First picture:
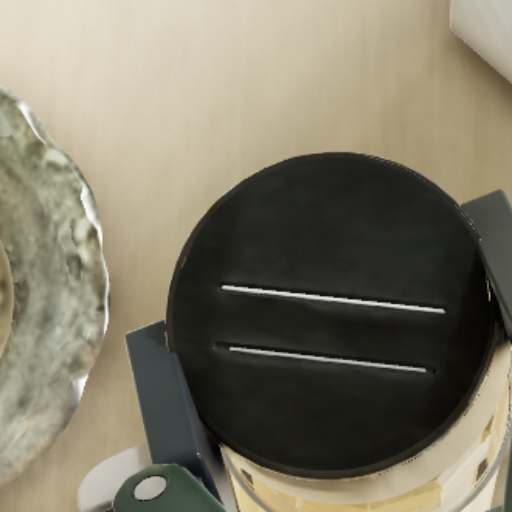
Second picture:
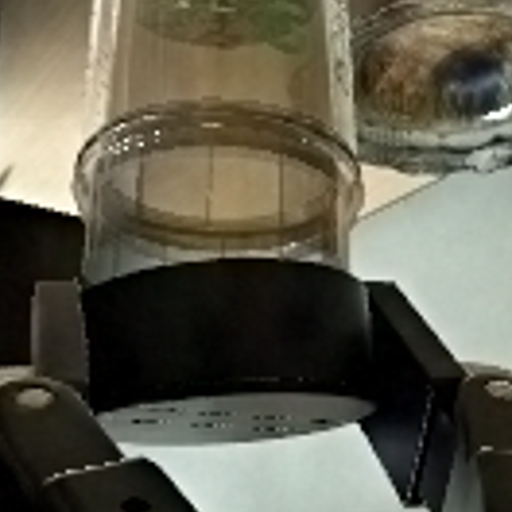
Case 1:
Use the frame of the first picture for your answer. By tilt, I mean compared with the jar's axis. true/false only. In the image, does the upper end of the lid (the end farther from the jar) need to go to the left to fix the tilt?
false
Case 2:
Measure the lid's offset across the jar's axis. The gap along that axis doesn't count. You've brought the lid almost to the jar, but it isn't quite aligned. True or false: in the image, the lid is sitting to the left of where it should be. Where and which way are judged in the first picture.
True
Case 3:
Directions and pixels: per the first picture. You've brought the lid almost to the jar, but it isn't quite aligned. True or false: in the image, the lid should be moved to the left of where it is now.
False
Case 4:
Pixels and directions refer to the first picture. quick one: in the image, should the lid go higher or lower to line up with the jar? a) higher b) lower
b
